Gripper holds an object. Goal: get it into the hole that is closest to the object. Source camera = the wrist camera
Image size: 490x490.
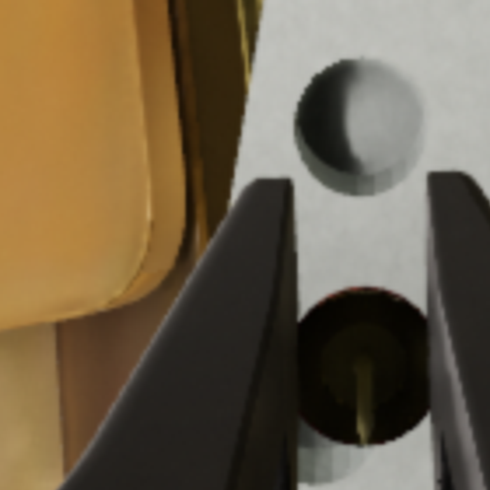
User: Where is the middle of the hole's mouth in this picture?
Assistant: (360, 126)
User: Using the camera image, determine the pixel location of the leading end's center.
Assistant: (363, 347)
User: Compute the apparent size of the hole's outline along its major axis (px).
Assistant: 140 px
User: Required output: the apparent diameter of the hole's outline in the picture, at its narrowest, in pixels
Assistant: 133 px
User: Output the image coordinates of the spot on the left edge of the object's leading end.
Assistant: (291, 349)
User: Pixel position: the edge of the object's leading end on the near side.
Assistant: (362, 276)
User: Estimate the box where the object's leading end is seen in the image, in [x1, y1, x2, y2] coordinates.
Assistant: [291, 276, 435, 419]
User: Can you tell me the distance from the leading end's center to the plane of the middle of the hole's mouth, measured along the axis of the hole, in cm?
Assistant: 3.35 cm
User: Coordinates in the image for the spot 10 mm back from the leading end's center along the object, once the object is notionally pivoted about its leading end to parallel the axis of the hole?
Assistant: (364, 416)
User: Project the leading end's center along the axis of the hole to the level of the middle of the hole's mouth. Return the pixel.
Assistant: (361, 191)
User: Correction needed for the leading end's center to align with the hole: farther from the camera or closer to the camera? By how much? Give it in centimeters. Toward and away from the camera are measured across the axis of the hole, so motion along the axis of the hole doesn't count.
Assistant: Closer, 0.58 cm
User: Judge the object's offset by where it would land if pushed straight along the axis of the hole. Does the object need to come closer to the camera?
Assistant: Yes.
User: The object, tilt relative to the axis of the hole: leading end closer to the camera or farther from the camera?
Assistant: Closer
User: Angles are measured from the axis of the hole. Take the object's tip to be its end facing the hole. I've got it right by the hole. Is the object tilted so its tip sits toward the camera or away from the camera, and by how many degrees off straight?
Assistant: Tip toward the camera, 8°
